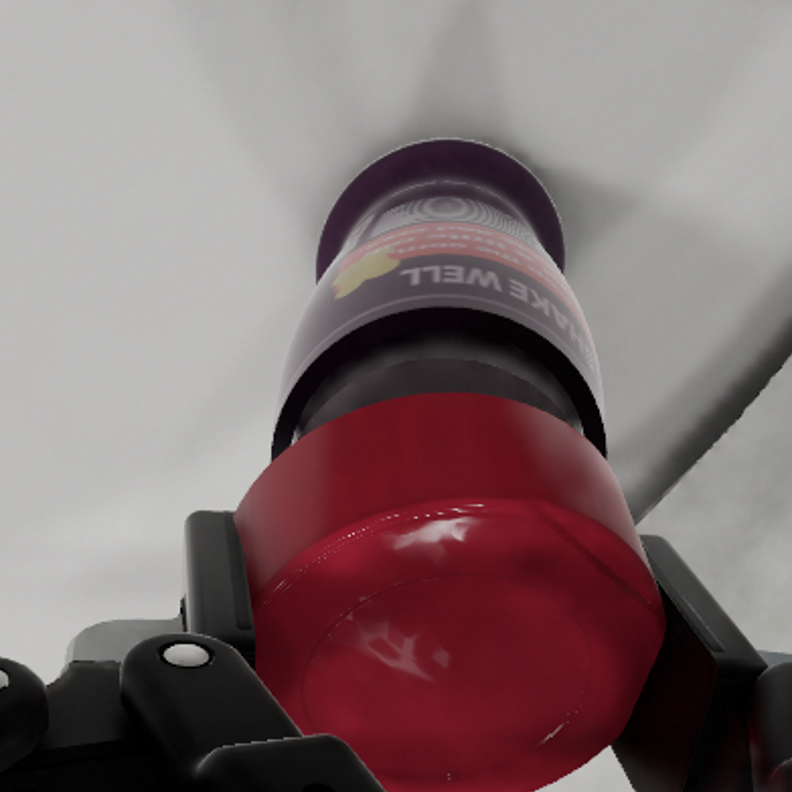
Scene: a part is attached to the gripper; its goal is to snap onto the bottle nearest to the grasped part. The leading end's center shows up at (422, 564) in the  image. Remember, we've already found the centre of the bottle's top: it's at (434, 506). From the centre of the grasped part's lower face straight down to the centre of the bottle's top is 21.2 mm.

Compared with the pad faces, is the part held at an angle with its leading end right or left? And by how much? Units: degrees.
Left, 1°
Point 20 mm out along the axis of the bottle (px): (433, 578)
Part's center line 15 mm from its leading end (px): (438, 647)
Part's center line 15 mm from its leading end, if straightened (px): (420, 627)

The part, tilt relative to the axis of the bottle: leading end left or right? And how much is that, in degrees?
Left, 8°
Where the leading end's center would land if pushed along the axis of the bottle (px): (424, 488)

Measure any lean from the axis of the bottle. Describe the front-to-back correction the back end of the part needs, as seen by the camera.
Leaning toward the camera

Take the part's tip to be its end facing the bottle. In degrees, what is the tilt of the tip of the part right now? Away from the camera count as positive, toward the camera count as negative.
-12°

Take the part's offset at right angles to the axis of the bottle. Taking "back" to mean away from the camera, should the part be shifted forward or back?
back
